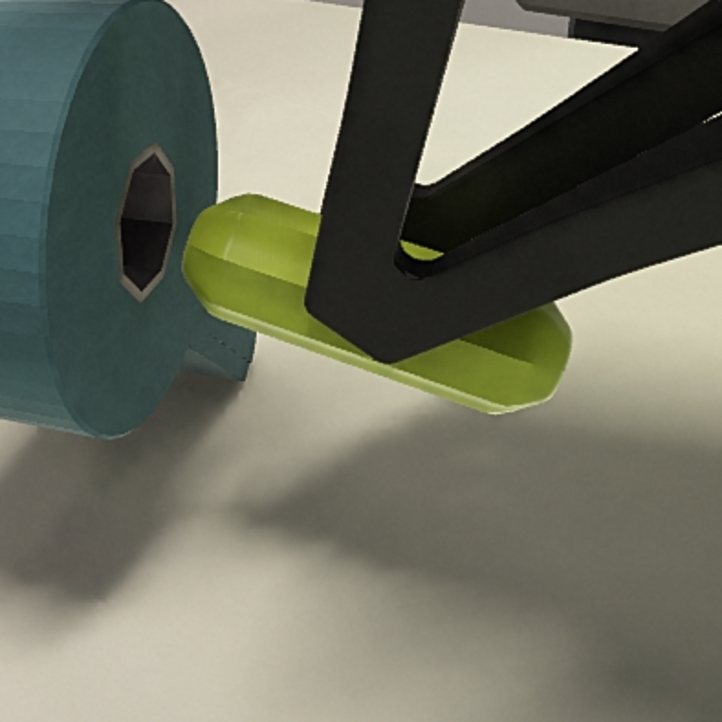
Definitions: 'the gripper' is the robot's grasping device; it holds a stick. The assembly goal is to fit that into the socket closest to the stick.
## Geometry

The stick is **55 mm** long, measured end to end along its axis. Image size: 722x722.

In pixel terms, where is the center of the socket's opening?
(148, 222)
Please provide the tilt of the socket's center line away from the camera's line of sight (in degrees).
68°
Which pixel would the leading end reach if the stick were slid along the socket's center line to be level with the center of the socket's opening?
(153, 237)
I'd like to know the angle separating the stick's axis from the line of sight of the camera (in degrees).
79°
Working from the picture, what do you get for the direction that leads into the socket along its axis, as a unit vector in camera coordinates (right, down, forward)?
[-0.92, -0.12, 0.37]
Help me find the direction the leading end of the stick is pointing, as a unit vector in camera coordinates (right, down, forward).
[-0.92, -0.32, 0.22]
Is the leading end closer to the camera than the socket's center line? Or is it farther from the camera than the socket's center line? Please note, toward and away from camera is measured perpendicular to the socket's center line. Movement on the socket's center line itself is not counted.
farther
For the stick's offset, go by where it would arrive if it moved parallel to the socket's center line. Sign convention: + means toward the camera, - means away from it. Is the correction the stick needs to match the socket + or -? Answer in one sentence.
The correction is +.
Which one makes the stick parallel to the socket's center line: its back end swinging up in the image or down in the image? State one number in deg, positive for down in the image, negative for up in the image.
-12
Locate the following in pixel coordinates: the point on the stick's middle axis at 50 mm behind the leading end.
(526, 354)
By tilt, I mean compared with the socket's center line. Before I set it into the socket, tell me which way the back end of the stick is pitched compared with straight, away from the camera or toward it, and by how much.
Away from the camera by 8°
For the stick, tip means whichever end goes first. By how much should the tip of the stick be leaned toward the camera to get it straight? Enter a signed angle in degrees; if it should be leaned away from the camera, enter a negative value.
-8°
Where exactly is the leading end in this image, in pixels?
(193, 241)
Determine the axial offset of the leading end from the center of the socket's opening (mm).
7 mm
